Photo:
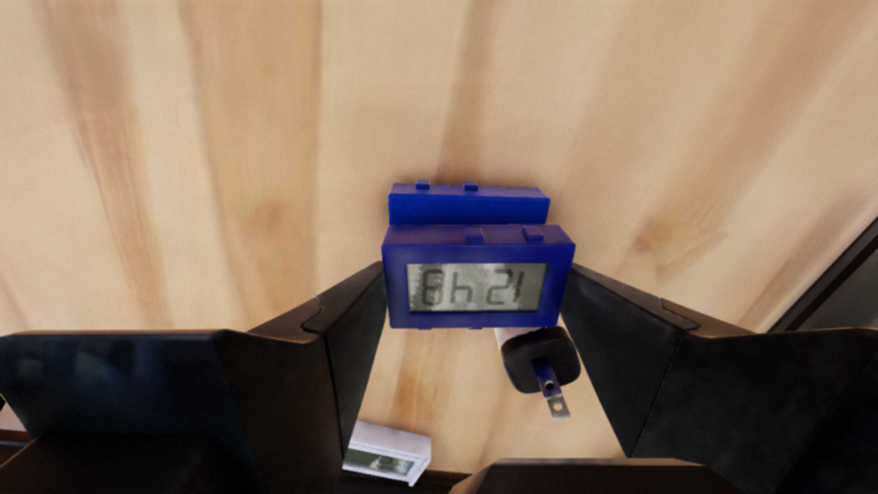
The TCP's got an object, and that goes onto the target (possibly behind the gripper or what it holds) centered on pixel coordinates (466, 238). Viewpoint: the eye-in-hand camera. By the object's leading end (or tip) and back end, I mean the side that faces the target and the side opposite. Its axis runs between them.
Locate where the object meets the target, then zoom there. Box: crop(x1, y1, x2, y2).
crop(330, 80, 670, 420)
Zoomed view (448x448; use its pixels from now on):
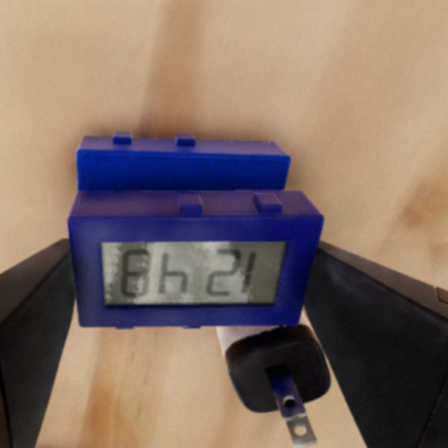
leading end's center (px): (186, 244)
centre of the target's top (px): (180, 209)
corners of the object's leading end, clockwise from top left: (75, 190), (303, 188), (281, 291), (85, 292)
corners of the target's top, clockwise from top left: (74, 149), (294, 155), (271, 260), (79, 256)
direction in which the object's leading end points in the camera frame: [-0.01, -0.48, 0.88]
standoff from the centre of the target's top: 8.5 mm
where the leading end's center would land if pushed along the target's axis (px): (183, 229)
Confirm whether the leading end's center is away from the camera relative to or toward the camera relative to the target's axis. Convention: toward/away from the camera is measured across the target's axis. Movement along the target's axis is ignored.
away
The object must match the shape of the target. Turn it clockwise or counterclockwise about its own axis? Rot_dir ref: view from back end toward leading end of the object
clockwise
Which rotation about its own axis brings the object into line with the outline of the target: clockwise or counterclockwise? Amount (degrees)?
clockwise, 2 deg
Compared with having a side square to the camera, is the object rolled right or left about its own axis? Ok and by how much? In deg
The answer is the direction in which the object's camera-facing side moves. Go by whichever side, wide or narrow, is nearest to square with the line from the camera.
right, 12 deg
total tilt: 1 deg
